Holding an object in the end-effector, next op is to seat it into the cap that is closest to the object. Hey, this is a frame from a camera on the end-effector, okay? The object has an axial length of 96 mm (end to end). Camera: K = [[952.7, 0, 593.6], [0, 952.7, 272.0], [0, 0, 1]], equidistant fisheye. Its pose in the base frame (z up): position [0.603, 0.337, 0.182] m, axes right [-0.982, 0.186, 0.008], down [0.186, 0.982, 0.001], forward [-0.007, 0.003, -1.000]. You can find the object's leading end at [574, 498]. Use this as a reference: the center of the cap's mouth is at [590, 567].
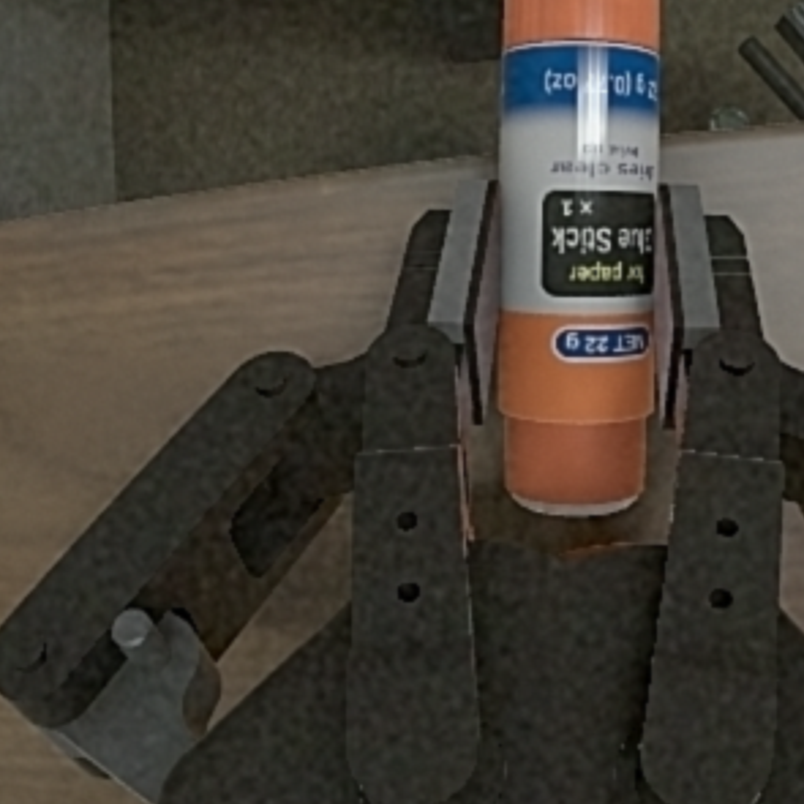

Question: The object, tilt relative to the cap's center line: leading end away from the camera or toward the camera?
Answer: away
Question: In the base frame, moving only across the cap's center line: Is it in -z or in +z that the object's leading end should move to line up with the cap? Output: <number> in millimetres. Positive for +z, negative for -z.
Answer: -0.2
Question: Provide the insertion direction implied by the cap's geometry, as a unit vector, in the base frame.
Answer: [0.00, 1.00, 0.00]
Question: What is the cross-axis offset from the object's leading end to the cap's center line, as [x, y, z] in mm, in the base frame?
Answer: [-0.4, 0.0, -0.2]
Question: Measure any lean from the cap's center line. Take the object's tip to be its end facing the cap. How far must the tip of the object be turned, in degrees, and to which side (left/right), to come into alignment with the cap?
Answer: 11 degrees, right
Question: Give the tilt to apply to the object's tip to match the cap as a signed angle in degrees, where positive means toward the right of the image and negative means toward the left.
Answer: +11°
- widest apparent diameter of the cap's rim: 137 px
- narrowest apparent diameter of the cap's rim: 41 px
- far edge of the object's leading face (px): [572, 481]
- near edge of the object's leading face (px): [577, 517]
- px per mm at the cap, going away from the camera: 1.6
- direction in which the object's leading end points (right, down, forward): [-0.01, 1.00, 0.05]
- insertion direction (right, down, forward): [0.19, 0.98, 0.00]
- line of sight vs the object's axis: 73 degrees
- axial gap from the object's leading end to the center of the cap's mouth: 13.4 mm
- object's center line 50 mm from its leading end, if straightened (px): [521, 224]
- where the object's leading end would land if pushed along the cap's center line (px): [588, 567]
